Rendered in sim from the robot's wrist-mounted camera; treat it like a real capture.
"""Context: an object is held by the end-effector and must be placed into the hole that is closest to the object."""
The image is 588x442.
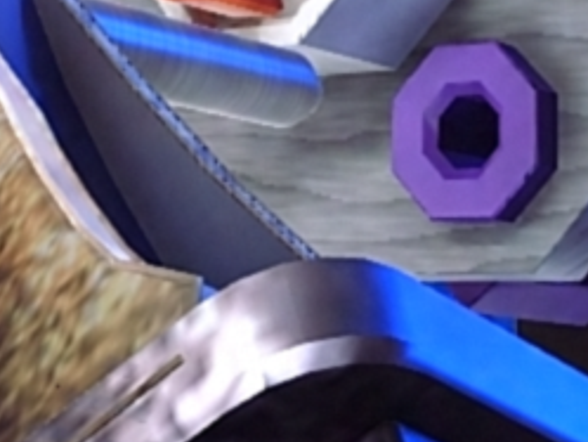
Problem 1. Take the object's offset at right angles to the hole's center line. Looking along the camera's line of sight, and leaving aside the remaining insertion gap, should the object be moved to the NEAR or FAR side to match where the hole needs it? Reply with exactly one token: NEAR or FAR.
FAR
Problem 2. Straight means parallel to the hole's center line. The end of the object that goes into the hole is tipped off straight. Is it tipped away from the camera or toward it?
away
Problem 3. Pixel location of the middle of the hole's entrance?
(462, 130)
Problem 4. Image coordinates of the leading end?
(305, 93)
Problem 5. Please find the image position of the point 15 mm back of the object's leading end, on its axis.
(210, 70)
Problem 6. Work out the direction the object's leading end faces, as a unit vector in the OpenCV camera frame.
[0.56, 0.29, 0.78]
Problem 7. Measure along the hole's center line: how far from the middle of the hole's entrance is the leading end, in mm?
29.8 mm
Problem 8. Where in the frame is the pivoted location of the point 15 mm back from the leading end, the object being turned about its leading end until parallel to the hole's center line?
(201, 69)
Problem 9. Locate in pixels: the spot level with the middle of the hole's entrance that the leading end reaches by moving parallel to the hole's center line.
(480, 134)
